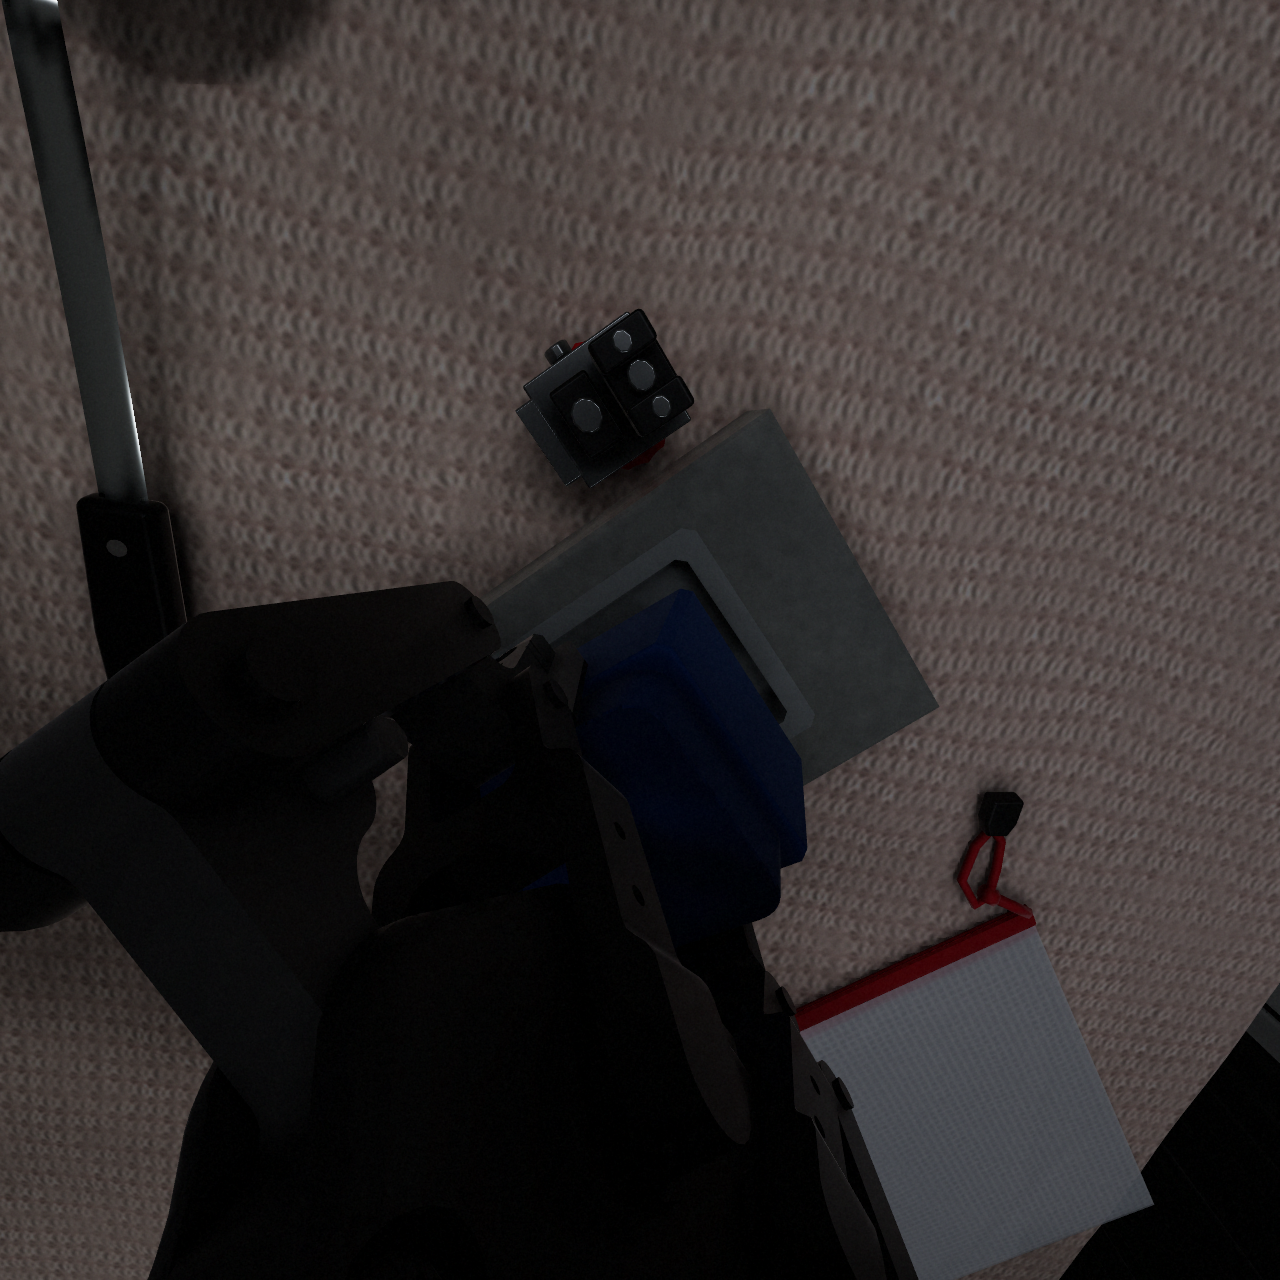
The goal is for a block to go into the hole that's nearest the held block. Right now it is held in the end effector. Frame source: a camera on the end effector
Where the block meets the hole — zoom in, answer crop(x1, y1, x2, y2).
crop(340, 420, 860, 940)
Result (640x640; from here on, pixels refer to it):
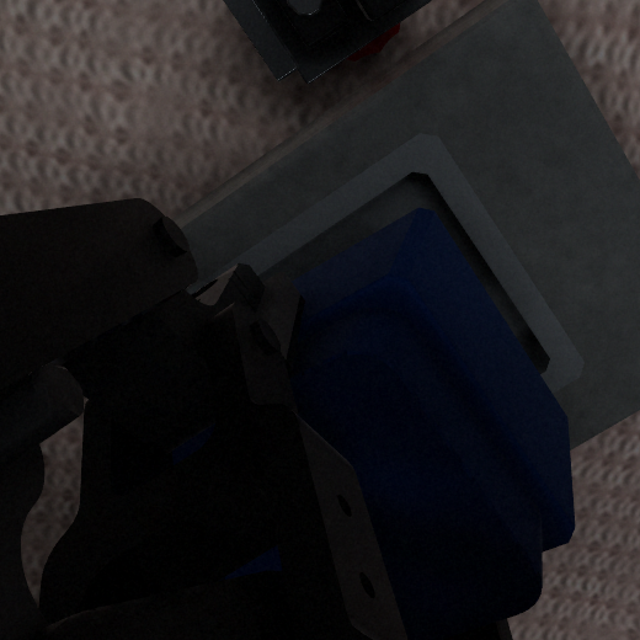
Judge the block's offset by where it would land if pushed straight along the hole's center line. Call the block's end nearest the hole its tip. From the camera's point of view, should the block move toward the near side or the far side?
Toward the near side.
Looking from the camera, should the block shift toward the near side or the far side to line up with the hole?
Near side
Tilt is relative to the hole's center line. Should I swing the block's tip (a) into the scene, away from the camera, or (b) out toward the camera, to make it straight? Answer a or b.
a
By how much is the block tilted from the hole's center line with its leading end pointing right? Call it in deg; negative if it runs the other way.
+14
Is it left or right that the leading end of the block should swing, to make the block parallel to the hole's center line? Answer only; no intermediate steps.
left
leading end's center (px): (385, 374)
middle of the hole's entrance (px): (381, 340)
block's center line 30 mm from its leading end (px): (357, 453)
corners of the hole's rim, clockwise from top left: (200, 314), (421, 165), (554, 365), (346, 491)
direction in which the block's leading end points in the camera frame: [0.20, -0.38, 0.91]
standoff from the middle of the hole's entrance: 16.4 mm
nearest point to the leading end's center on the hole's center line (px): (385, 370)
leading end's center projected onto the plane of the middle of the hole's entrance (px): (381, 344)
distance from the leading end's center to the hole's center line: 1.1 mm
